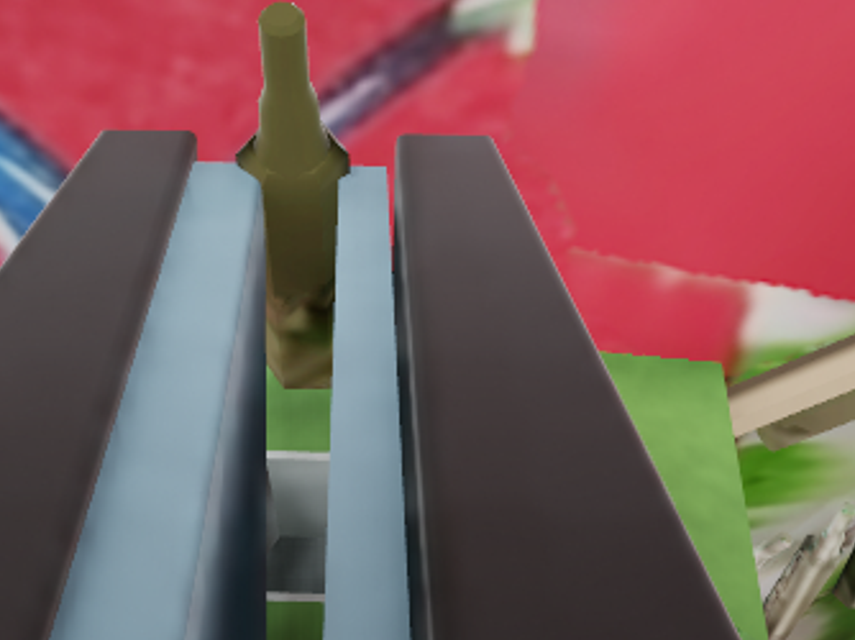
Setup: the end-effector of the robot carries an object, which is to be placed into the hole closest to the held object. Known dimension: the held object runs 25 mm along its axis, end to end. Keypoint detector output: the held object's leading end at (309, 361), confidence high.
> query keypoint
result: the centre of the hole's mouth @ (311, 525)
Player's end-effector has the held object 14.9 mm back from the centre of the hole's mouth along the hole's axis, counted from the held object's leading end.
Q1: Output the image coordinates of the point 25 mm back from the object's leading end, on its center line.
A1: (281, 14)

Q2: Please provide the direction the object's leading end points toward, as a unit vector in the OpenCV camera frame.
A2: [0.02, 0.57, 0.82]

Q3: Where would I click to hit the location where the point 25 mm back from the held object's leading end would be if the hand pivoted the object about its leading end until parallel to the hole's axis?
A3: (281, 85)

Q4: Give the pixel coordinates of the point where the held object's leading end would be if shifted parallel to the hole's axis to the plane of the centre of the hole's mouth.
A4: (319, 463)

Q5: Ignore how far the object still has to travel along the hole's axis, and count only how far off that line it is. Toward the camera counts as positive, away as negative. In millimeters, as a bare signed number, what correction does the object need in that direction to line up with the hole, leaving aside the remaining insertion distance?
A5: 3.7

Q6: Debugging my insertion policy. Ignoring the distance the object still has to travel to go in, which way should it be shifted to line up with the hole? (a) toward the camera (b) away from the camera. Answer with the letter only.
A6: a

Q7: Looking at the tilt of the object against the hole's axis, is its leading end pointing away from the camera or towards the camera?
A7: Towards

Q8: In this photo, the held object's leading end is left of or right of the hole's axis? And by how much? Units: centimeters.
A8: Right, 0.09 cm

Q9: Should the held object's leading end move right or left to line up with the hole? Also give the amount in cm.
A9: Left, 0.09 cm
